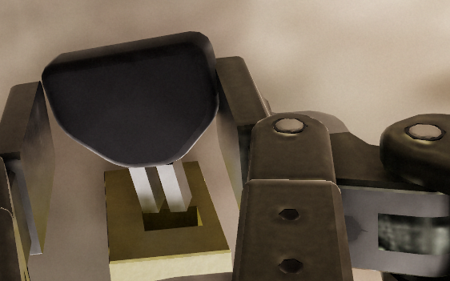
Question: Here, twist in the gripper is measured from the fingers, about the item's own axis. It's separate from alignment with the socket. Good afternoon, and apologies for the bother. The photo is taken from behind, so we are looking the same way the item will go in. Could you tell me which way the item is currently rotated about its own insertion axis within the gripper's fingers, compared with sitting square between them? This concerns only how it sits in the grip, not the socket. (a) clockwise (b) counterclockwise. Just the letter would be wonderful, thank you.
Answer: a

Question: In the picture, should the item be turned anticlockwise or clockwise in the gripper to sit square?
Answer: anticlockwise

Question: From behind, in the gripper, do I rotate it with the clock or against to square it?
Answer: against

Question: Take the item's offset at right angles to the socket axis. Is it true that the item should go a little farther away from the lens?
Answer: No

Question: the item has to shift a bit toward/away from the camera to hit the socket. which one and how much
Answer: toward, 1.8 mm

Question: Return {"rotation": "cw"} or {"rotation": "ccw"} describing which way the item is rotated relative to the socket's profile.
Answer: {"rotation": "cw"}

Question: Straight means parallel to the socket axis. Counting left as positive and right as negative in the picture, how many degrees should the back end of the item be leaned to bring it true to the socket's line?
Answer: -11°

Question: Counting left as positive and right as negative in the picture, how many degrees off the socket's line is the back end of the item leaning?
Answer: 11°
